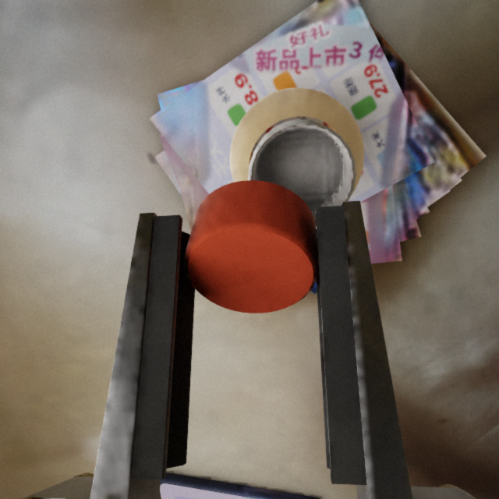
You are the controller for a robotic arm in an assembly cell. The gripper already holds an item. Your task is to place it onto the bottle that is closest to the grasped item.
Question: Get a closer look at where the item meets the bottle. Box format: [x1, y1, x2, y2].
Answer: [110, 60, 400, 350]
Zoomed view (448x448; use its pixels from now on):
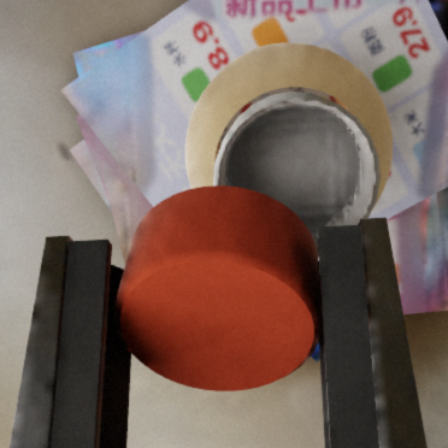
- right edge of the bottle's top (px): (380, 182)
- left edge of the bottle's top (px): (212, 180)
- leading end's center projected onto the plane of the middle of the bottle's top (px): (225, 252)
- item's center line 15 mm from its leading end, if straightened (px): (219, 287)
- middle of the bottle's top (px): (296, 181)
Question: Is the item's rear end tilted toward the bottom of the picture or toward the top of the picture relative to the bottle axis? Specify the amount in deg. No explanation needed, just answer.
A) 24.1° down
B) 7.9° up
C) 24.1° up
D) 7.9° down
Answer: A
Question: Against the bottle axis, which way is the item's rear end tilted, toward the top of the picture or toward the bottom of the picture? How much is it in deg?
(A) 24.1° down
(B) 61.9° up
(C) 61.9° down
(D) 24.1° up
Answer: A
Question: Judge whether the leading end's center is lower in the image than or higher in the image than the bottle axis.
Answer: lower
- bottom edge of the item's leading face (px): (225, 326)
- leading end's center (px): (223, 263)
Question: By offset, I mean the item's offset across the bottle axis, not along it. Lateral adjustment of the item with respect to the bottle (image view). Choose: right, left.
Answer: Right
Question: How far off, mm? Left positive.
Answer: 15.2 mm
